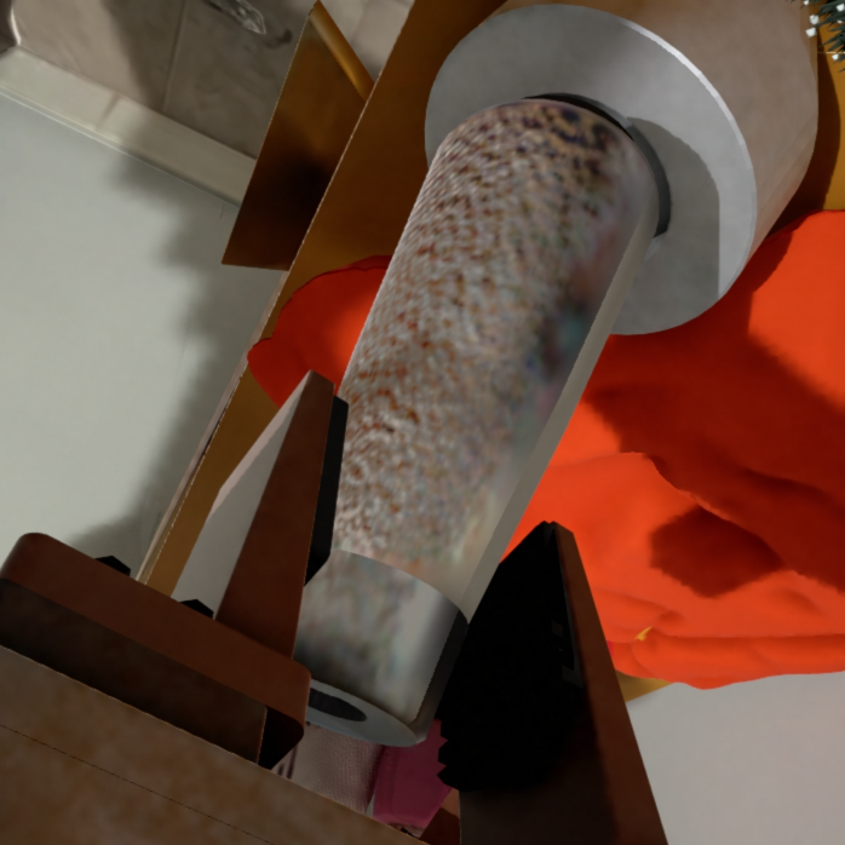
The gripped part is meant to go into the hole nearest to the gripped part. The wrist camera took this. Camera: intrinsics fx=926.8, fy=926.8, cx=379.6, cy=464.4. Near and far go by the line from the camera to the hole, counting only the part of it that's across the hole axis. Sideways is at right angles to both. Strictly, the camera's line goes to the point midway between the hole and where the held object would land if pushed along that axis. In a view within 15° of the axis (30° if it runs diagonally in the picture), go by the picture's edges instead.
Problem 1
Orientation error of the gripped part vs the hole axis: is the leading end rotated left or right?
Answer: Left
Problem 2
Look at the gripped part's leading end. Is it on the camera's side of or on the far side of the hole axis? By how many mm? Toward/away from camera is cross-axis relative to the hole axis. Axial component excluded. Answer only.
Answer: 30.9 mm to the camera's side
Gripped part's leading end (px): (557, 163)
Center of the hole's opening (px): (574, 190)
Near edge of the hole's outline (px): (634, 125)
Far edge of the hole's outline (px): (524, 243)
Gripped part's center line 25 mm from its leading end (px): (517, 258)
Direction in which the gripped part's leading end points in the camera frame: [0.37, -0.82, 0.44]
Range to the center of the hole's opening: 23.3 cm
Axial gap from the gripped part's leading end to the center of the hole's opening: 32.1 mm
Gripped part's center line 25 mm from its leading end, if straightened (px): (489, 236)
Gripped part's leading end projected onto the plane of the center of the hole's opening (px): (633, 83)
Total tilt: 14 degrees
